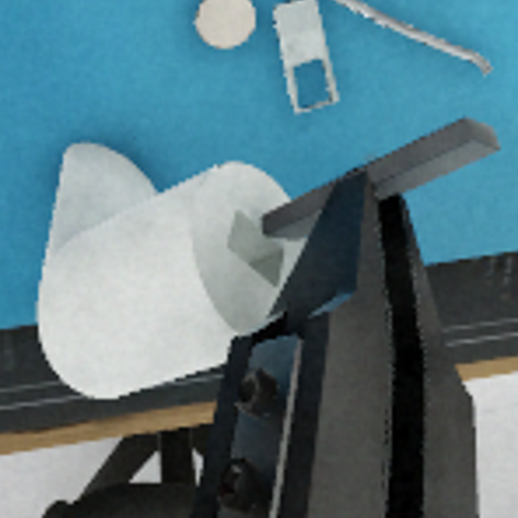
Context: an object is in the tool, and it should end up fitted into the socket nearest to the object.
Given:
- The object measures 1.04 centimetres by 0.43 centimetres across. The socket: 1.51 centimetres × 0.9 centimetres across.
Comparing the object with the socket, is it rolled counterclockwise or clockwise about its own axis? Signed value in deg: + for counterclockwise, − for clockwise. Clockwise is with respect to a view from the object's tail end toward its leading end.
26.3
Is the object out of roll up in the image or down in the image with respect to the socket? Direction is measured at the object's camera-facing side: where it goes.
Down
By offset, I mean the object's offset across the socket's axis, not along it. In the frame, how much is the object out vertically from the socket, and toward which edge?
1.9 mm, toward the top edge
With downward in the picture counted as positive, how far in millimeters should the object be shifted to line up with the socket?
+1.9 mm
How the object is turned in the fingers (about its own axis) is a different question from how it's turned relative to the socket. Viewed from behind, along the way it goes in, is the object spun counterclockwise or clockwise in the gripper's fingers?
counterclockwise
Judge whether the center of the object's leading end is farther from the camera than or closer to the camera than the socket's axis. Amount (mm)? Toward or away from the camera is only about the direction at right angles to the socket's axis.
5.2 mm farther
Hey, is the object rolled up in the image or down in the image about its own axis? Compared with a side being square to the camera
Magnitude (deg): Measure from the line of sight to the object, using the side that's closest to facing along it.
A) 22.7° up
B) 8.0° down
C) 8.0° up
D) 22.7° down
A
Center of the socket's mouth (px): (257, 248)
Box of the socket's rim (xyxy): [226, 207, 285, 289]
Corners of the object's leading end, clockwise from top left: (257, 215), (293, 221), (296, 242), (260, 236)
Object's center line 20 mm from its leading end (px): (351, 194)
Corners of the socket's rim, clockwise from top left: (236, 207), (285, 249), (277, 289), (226, 246)
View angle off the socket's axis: 50.8°
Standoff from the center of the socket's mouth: 2.4 mm
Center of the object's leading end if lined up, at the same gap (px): (265, 244)
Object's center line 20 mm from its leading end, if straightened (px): (355, 196)
